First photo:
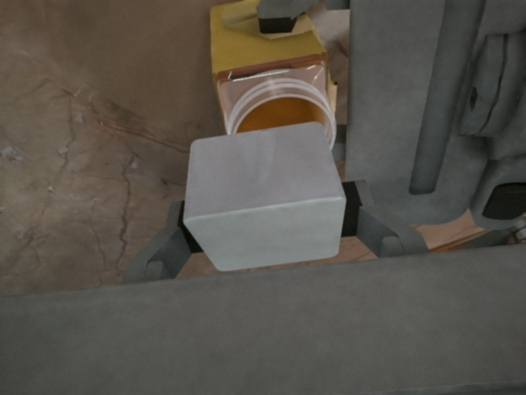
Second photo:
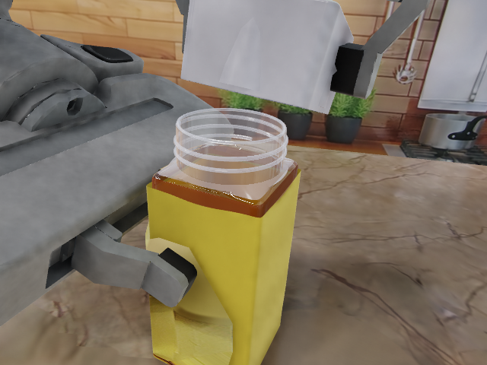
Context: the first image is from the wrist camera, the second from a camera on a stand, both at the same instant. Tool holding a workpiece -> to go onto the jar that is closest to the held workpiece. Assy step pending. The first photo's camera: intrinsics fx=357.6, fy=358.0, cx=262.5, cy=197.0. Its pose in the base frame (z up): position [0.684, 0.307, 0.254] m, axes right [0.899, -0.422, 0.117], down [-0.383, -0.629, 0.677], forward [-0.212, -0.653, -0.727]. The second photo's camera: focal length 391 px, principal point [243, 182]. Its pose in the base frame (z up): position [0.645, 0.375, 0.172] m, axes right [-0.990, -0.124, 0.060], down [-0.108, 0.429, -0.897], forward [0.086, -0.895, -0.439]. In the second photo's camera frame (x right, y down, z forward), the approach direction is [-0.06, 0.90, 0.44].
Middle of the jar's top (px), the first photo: [284, 143]
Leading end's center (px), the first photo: [263, 168]
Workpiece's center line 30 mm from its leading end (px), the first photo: [270, 231]
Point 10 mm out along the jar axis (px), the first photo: [287, 156]
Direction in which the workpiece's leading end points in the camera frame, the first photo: [-0.09, -0.86, 0.50]
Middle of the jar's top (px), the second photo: [231, 122]
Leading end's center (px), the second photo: [260, 98]
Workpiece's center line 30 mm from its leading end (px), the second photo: [278, 23]
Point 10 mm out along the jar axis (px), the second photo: [232, 100]
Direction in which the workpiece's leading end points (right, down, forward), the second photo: [-0.23, 0.95, 0.21]
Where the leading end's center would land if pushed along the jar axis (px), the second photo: [258, 126]
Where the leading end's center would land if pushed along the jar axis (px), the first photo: [260, 152]
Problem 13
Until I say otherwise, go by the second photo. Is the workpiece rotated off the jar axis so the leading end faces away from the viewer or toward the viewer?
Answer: Toward
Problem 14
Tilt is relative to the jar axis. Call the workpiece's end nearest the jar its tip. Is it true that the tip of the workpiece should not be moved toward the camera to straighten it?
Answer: Yes
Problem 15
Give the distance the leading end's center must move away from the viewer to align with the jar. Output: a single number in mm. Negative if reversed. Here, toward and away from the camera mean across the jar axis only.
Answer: 2.1
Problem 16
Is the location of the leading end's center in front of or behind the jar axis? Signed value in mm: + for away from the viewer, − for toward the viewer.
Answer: -2.1
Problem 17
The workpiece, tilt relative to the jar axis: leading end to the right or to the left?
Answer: Left
